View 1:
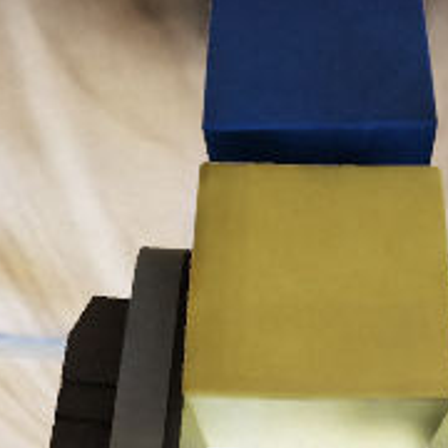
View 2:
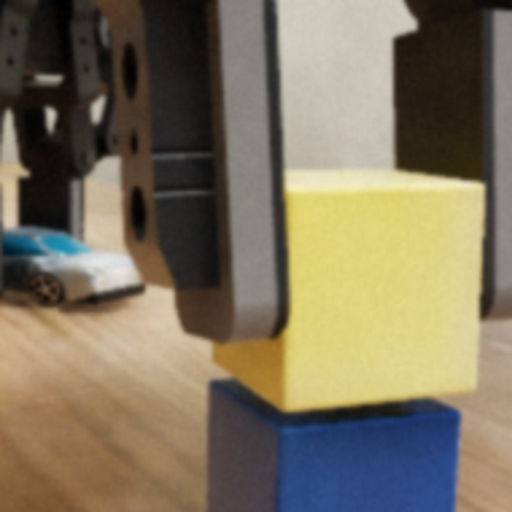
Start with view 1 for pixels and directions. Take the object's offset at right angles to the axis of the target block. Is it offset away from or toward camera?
Away

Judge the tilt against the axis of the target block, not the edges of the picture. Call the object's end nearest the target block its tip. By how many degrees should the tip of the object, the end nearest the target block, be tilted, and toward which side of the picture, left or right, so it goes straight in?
2° to the left

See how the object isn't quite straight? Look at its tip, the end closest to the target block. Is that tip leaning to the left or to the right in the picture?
Right

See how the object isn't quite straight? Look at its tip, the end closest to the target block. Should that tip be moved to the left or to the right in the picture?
Left
